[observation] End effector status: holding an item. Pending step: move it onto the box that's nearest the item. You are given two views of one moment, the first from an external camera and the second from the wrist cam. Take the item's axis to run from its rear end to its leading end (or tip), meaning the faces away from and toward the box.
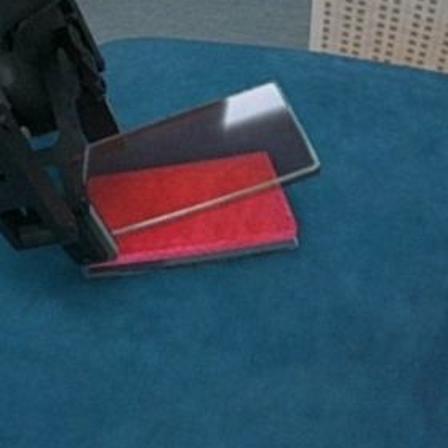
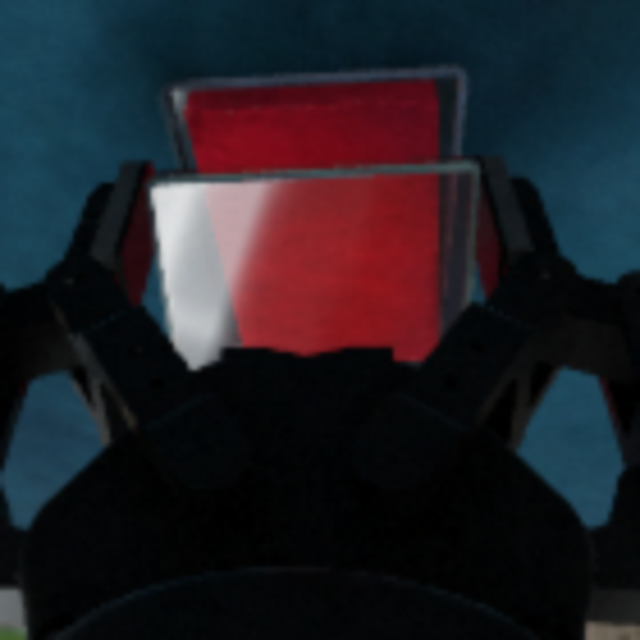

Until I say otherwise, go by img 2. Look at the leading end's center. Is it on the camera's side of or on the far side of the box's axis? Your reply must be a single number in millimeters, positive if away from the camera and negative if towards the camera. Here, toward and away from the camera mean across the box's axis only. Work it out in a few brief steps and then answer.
Img 2: leading end at (325, 360), box at (328, 253)
Img 1: leading end at (187, 159), box at (185, 201)
Let g be the gap along the axis, d the offset away from img 2's camera, and s the offset to the right in img 2
s ≈ -0.6 mm
In img 2 it looks 28.5 mm out along the axis: 0.78 g + 0.62 d = 28.5
In img 1 it looks 3.3 mm across the axis (right is positive): 1.0 d + 0.02 s = 3.3
Solving: g = 33.9 mm, d = 3.3 mm
Answer: +3.3
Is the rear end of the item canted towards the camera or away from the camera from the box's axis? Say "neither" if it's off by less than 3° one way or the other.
towards
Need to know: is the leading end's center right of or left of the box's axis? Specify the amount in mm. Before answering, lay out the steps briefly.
Leading end at (325, 360), box at (328, 253)
Gap along the axis ≈ 33.8 mm
Pushed straight on, it lands at (326, 260)
Its miss has a component of 2.0 px left
Scale that way ≈ 3.32 px/mm
Offset = 2.0 / 3.32 = 0.6 mm
Answer: 0.6 mm left
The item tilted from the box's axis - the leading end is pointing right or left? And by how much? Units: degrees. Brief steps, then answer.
Leading end at (325, 360)
10 mm back along its center line: (325, 387)
If it were straight, that would be at (325, 394)
The difference has a component of 0.3 px right
At about 3.82 px/mm, that's 0.3 / 3.82 = 0.1 mm
Its rear end leans asin(0.1 / 10) = 1° that way, so its leading end points left
Answer: 1° left
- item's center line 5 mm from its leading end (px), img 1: (184, 153)
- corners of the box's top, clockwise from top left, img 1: (89, 176), (266, 150), (298, 229), (85, 259)
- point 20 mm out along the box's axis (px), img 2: (328, 310)
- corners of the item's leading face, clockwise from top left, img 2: (148, 168), (476, 154), (467, 516), (205, 522)
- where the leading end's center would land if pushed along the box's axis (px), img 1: (191, 201)
